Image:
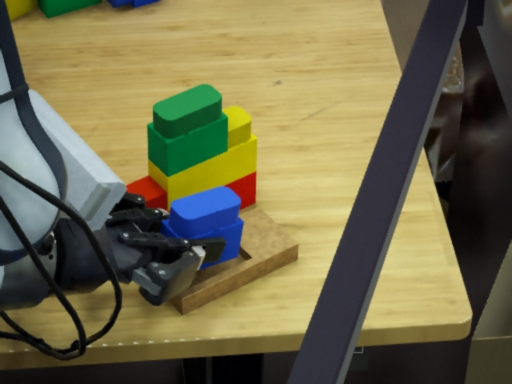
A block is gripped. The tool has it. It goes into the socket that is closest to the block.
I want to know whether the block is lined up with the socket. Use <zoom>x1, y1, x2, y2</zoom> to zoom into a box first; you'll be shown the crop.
<zoom>120, 190, 290, 360</zoom>
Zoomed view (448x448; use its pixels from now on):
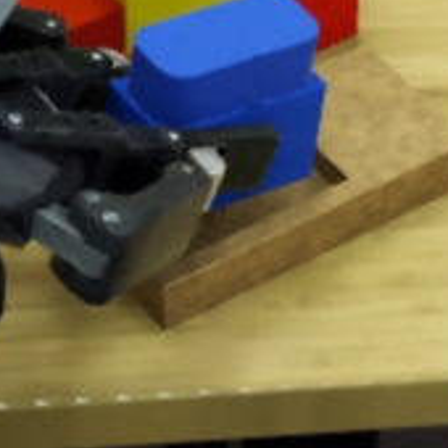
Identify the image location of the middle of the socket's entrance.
(238, 188)
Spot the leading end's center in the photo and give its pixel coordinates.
(204, 175)
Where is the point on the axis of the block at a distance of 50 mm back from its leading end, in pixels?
(223, 53)
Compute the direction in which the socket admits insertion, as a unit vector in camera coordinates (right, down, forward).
[-0.02, 0.76, 0.65]
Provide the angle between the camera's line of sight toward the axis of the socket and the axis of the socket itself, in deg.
46.8°
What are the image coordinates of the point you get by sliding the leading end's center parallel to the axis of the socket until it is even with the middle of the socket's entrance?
(204, 203)
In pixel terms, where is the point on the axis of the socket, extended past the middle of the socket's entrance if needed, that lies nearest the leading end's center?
(238, 160)
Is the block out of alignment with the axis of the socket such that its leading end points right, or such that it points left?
Left
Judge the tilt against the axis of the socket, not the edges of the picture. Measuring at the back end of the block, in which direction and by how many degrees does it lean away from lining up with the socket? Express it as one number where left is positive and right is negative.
-7.1°
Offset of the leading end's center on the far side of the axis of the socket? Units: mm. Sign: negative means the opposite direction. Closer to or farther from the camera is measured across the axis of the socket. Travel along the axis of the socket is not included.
-7.0
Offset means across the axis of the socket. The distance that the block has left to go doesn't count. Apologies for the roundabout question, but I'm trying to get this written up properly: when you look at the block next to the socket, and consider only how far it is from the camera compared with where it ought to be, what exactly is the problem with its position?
It's too close to the camera
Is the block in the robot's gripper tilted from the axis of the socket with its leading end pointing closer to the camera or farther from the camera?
Closer
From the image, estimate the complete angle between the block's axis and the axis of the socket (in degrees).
8.0°
